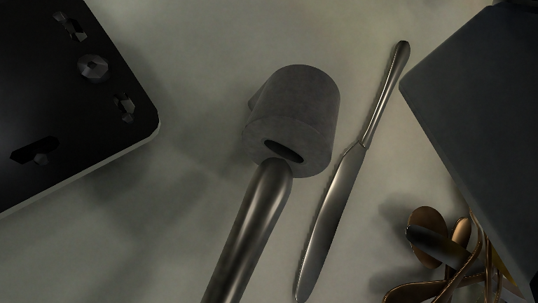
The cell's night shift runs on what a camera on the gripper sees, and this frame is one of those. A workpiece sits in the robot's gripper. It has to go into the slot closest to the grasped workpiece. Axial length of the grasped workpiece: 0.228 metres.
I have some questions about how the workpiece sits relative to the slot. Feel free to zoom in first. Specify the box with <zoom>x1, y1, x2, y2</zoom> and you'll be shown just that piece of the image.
<zoom>150, 93, 360, 303</zoom>
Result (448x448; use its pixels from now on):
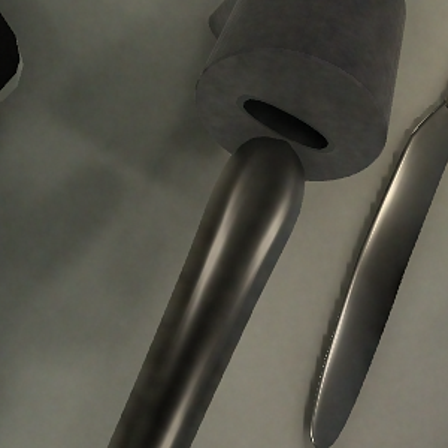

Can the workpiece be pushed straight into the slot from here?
No. Tilt the workpiece's rear end 4° right, pivoting on its leading end. Move the workpiece 2.7 mm towards the camera. Then push it straight in.

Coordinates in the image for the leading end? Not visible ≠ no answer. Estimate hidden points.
(281, 145)

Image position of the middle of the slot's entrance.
(286, 124)

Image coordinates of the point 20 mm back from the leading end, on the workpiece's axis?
(245, 230)

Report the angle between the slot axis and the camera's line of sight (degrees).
52

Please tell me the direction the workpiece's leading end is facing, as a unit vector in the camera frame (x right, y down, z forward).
[0.35, -0.73, 0.59]

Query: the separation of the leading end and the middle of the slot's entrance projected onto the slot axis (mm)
3.1
